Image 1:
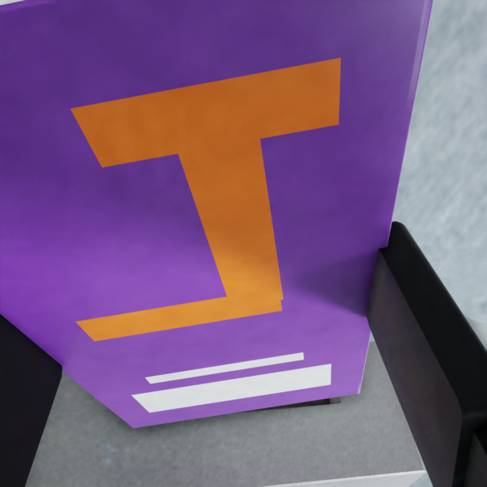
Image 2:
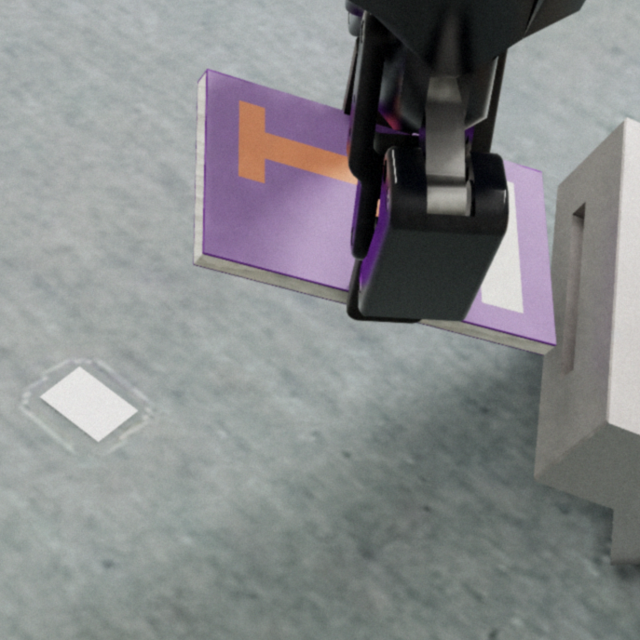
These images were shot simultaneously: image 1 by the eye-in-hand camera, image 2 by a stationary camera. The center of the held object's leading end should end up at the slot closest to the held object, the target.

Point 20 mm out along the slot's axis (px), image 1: [236, 372]
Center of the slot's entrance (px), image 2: [573, 288]
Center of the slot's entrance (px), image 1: [236, 399]
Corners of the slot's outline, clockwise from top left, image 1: [131, 396], [335, 378], [341, 403], [130, 422]
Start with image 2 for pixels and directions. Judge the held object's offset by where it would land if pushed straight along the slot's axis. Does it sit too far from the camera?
No.
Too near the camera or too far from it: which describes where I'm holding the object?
Too near the camera.
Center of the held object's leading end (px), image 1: [243, 398]
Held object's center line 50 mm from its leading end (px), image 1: [207, 316]
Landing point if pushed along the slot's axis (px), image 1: [243, 415]
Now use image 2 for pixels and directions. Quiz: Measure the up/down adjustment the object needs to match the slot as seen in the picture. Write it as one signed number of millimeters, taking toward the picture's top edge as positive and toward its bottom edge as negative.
-4 mm
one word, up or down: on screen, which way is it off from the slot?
up
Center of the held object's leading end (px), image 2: [543, 261]
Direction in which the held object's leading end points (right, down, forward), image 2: [0.88, 0.21, 0.43]
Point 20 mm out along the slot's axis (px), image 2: [516, 266]
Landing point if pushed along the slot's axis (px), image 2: [581, 277]
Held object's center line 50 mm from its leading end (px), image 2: [397, 220]
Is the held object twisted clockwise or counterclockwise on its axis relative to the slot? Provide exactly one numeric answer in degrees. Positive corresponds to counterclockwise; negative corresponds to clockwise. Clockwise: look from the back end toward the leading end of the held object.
+1
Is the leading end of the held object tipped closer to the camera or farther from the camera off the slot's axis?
Farther
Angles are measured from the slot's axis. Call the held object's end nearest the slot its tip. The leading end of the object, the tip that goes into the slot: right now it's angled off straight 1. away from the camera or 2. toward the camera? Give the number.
1
